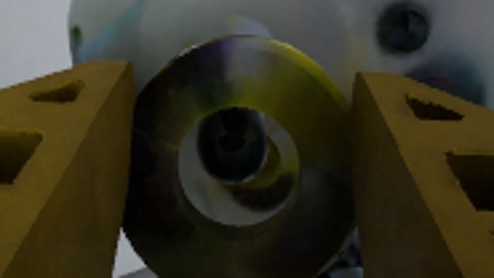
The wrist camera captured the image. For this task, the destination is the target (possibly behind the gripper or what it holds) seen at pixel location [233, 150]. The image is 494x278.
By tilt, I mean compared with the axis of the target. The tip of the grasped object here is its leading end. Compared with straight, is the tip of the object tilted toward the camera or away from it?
The tip is tilted 5° away from the camera.

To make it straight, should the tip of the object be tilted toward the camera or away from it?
The tip should be tilted 5° toward the camera.

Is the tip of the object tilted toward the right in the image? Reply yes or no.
yes

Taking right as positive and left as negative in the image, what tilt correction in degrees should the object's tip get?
-4°
